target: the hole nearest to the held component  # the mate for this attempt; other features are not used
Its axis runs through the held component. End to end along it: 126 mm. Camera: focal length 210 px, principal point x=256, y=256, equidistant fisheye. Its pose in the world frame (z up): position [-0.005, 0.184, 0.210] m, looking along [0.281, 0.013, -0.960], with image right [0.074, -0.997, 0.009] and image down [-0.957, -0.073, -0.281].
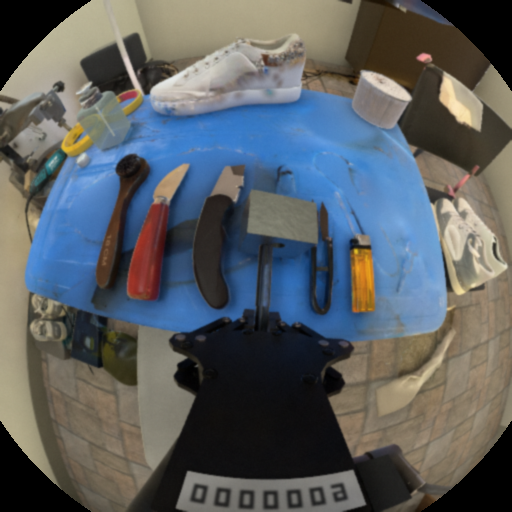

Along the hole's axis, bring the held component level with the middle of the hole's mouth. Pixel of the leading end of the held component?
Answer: x=266, y=243
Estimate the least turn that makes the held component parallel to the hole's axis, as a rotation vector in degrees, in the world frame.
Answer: [0, 0, 0]
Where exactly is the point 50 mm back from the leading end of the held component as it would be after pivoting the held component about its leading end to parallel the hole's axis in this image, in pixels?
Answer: x=261, y=307
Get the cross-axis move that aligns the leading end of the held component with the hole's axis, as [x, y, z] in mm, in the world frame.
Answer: [0.0, -9.6, -2.2]
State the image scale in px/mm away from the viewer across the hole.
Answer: 0.4
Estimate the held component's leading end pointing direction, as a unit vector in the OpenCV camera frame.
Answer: [0.08, -0.96, 0.28]
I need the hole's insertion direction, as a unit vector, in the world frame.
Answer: [1.00, 0.00, 0.00]
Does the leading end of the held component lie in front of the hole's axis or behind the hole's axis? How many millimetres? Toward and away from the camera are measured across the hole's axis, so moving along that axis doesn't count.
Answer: Unclear from this view: probably between 8 mm in front and 3 mm behind. I'd look again from closer, or from another side.
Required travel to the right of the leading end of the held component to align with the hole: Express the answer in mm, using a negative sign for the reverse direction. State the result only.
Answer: 9
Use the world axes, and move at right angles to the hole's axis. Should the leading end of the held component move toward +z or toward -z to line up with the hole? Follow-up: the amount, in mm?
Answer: Can't tell exactly from this view: probably between 5 mm -z and 6 mm +z. I'd look again from closer, or from another side.
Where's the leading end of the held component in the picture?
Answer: x=266, y=245
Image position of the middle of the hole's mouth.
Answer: x=277, y=245
